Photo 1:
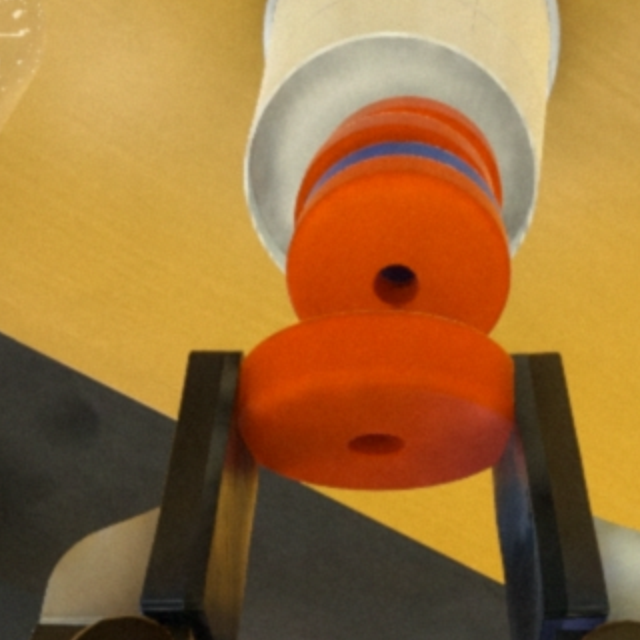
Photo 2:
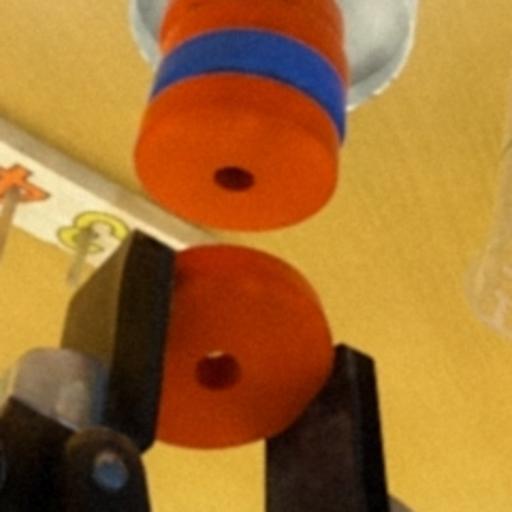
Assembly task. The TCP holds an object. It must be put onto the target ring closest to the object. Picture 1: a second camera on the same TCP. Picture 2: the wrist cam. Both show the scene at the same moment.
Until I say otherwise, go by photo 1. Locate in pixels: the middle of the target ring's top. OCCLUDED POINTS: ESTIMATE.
[396, 286]

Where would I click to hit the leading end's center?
[376, 379]

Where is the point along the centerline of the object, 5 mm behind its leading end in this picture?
[376, 412]

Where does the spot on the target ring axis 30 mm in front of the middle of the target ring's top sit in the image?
[385, 392]

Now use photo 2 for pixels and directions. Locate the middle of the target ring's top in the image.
[233, 180]

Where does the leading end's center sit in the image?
[212, 333]

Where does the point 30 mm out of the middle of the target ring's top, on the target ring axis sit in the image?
[212, 328]

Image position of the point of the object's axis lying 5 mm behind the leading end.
[215, 352]

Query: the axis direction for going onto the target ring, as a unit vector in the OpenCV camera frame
[0.12, -0.74, 0.66]

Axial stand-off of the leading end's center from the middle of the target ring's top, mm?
29.8 mm

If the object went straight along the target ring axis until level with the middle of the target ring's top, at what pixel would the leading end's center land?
[232, 187]

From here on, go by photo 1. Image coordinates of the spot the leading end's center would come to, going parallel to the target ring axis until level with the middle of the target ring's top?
[389, 275]

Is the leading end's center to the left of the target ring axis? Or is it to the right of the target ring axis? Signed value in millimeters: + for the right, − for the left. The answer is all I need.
-1.3

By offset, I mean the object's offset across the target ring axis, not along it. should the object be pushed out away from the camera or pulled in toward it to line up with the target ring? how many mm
pushed out away from the camera, 1.9 mm

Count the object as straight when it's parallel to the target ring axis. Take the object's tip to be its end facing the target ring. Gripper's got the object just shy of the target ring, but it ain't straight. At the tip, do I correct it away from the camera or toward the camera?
Away

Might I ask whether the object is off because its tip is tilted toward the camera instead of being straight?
Yes

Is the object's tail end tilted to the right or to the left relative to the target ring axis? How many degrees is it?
6 deg right

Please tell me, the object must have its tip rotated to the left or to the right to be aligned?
To the right.
